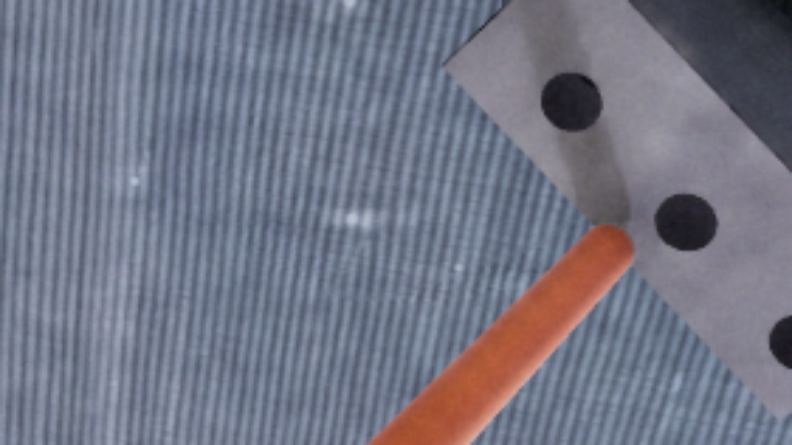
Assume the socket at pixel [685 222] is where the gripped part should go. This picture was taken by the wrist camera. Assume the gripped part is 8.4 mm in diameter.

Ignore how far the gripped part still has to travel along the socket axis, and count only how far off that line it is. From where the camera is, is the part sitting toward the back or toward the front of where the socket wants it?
back
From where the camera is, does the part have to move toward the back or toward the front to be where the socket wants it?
front
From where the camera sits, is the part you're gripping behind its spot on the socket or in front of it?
Behind
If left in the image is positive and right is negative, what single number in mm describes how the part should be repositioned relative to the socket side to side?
-8.8 mm
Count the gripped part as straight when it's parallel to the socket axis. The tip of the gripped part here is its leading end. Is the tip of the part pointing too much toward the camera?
No
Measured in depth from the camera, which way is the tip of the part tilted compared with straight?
Away from the camera
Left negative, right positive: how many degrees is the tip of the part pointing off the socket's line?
6°
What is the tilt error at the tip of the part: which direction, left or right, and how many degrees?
Right, 6°
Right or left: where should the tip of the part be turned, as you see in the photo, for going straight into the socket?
left
